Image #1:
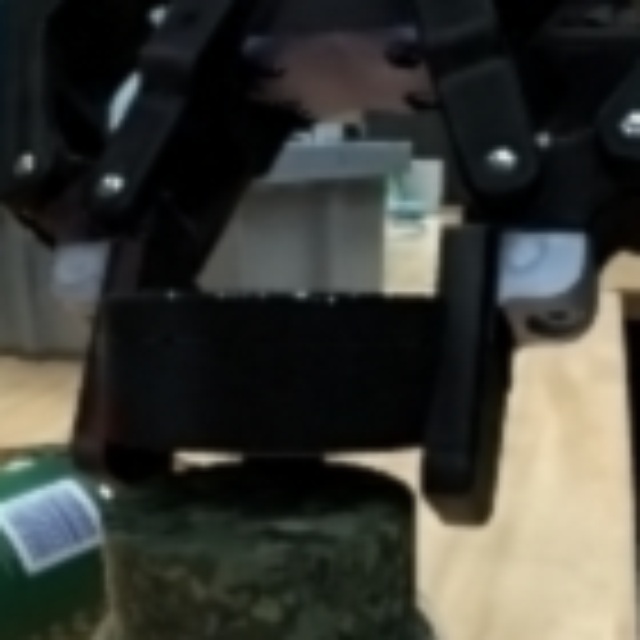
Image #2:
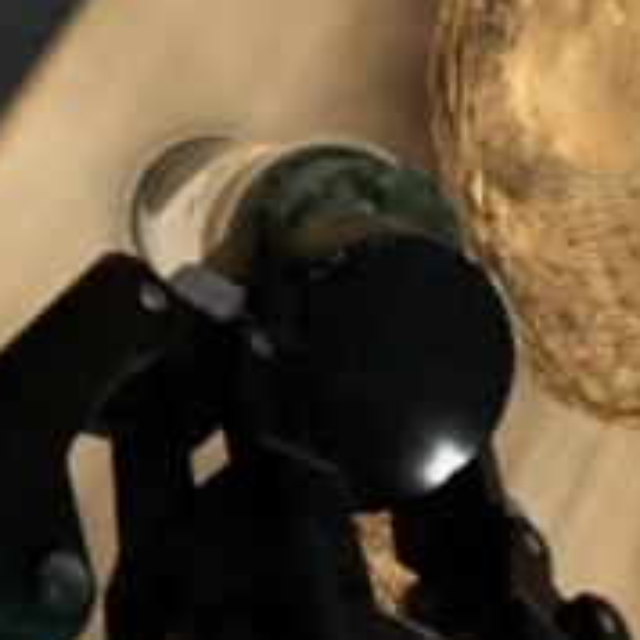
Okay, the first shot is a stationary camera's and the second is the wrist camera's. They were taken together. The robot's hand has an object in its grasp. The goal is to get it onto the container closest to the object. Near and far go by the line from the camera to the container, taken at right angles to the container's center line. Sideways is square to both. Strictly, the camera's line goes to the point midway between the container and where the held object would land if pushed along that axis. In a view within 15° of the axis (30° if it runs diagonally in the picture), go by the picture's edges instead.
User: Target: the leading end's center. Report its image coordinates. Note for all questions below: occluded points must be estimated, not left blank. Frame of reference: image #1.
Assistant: (277, 432)

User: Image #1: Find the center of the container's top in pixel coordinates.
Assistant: (257, 501)

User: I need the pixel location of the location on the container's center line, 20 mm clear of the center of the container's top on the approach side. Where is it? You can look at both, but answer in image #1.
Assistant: (248, 350)

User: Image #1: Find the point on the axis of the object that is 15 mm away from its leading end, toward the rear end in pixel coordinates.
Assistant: (278, 326)

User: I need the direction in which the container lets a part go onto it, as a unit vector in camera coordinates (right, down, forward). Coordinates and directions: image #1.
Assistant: [0.04, 0.93, 0.36]

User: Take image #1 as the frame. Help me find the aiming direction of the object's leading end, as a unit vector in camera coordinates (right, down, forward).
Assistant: [-0.01, 0.98, 0.22]

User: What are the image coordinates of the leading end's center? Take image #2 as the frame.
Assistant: (352, 341)

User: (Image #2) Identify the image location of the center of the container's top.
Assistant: (373, 267)

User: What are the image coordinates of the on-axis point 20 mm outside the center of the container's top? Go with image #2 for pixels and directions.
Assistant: (420, 282)

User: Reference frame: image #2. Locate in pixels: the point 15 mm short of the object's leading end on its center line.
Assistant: (379, 369)

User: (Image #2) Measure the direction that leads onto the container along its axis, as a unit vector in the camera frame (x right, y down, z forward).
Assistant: [-0.47, -0.04, 0.88]

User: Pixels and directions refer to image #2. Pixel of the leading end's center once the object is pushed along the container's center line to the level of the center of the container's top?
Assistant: (341, 336)

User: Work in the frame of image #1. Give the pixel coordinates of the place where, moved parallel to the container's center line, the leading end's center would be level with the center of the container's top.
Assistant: (279, 469)

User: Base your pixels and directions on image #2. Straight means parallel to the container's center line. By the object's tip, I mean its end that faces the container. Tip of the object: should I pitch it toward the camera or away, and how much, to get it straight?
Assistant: Toward, 2°

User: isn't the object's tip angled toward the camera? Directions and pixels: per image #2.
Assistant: no

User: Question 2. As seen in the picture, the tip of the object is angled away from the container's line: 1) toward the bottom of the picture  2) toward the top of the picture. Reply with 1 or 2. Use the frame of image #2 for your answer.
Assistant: 2

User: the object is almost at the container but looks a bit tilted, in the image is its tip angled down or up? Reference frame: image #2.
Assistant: its tip is angled up.

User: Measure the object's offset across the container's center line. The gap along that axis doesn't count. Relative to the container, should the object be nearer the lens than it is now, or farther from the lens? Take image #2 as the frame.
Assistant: Farther

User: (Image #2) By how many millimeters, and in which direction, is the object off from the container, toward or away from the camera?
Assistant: 1.0 mm toward the camera

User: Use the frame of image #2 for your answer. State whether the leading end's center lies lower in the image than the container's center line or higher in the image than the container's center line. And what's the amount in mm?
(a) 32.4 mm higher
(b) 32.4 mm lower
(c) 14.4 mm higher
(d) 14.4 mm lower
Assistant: d

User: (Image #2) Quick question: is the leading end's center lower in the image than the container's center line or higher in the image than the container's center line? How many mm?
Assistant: Lower, 14.4 mm

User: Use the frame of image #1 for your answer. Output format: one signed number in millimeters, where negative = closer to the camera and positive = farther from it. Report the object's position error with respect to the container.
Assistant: 14.1

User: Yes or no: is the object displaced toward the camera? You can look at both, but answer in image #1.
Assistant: No
